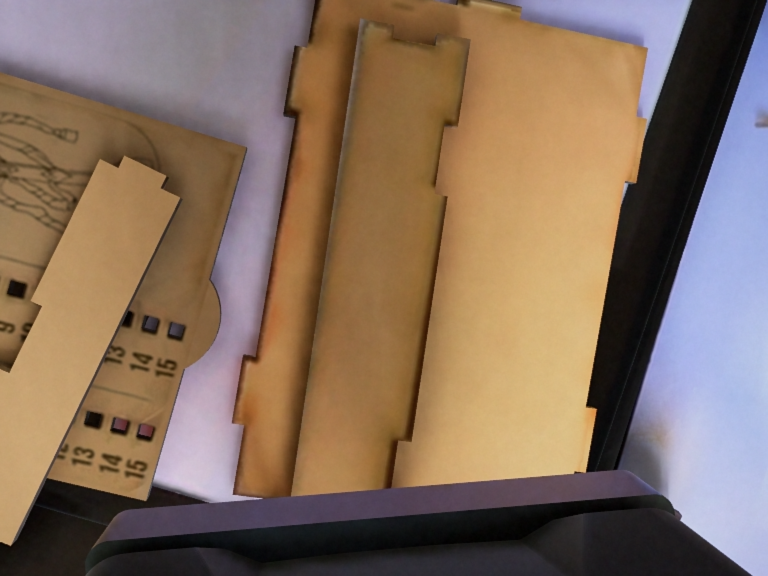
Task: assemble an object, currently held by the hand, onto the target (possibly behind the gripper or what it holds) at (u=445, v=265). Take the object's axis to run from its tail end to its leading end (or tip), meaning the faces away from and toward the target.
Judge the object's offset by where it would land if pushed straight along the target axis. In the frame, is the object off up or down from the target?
down

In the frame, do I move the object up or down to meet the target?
up

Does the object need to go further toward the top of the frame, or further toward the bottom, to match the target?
Further toward the top

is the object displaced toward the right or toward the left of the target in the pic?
toward the left

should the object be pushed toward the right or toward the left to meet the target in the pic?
toward the right
